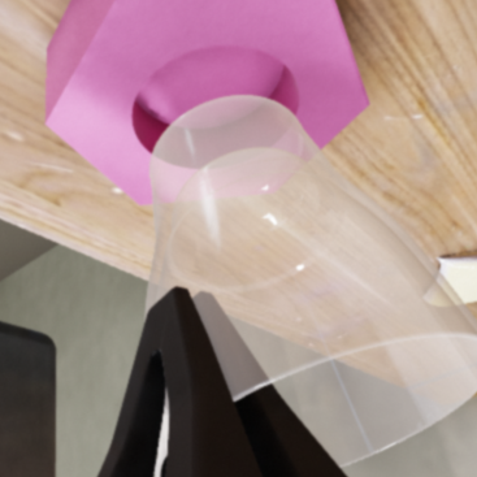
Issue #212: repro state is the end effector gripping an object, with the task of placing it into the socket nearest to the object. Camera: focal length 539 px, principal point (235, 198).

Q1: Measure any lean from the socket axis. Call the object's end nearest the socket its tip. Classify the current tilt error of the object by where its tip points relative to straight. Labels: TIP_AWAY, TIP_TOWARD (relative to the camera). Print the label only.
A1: TIP_AWAY

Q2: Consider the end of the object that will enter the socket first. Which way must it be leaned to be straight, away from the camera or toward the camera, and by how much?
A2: Toward the camera, 4°

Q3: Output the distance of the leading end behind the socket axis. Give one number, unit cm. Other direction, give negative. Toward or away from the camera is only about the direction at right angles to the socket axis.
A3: 0.57

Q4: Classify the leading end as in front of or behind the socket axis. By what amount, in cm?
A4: behind, 0.57 cm

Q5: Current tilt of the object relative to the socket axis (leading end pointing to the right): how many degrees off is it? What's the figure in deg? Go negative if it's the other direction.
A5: -6

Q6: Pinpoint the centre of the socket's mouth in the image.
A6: (217, 114)

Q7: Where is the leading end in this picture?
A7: (226, 155)

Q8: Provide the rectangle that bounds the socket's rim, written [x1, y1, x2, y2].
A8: [132, 45, 298, 168]

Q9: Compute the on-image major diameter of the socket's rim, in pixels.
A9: 169 px

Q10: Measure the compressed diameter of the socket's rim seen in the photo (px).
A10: 121 px

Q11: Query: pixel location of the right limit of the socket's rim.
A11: (299, 95)

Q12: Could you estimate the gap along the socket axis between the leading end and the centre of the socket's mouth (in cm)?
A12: 1.69 cm

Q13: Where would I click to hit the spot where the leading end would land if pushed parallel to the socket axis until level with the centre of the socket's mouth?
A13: (219, 124)
